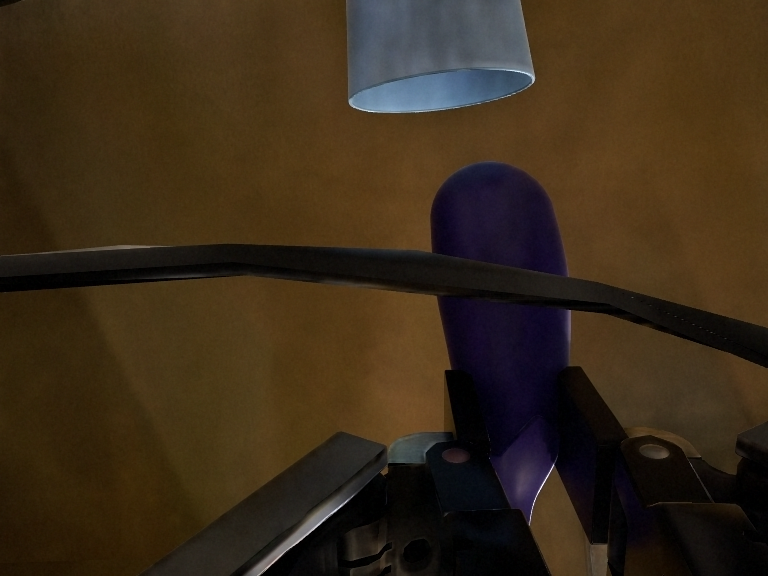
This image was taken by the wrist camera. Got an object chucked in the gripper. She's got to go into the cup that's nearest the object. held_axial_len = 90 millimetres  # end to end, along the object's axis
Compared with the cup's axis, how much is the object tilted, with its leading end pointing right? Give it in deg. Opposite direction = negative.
-1
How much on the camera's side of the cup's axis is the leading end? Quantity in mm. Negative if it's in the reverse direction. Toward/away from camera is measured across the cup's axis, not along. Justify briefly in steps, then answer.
Leading end at (483, 167), cup at (441, 93)
Gap along the axis ≈ 21.0 mm
Pushed straight in, it lands at (475, 82)
Its miss has a component of 6.3 px toward the camera
Scale that way ≈ 0.8 px/mm
Offset = 6.3 / 0.8 = 7.9 mm
Answer: 7.9
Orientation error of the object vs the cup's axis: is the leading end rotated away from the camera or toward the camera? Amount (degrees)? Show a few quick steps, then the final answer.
If it were straight, the object would be seen about 85° from end-on
It's seen about 64° from end-on
Its back end leans 85 - 64 = 21° toward the camera, so its leading end points away from the camera
Answer: away, 21°
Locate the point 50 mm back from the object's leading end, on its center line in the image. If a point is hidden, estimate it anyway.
(509, 363)
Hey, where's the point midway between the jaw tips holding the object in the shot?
(510, 399)
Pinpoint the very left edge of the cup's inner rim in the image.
(353, 104)
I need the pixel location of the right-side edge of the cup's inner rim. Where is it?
(531, 81)
